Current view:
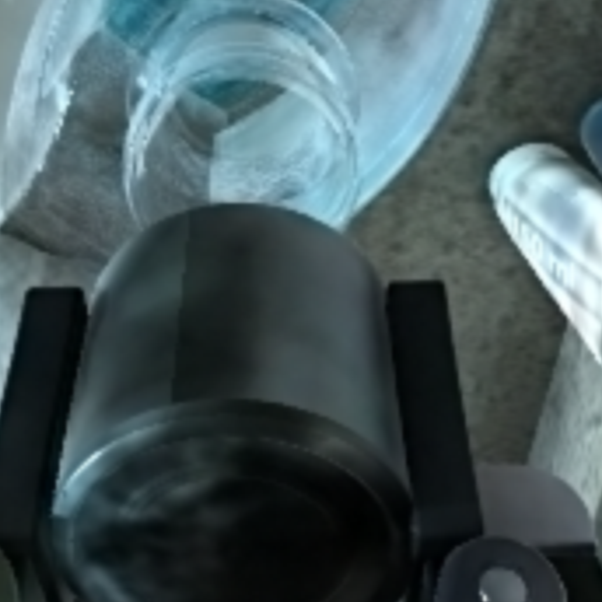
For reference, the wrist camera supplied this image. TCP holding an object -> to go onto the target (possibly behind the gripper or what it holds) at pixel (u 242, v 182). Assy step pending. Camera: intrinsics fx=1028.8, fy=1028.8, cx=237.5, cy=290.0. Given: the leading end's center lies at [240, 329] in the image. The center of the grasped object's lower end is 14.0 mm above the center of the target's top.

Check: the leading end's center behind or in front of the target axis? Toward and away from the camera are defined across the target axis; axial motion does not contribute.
Behind

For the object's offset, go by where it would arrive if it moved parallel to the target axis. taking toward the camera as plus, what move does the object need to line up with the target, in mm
+17.1 mm

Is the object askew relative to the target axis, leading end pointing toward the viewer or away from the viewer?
Toward

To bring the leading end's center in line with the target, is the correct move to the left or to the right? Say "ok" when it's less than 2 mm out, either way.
ok
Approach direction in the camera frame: [0.01, -0.44, 0.90]
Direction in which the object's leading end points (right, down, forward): [0.02, -0.56, 0.83]
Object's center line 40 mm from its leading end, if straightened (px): [239, 504]
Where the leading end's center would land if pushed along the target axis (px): [241, 287]
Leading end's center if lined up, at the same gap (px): [242, 218]
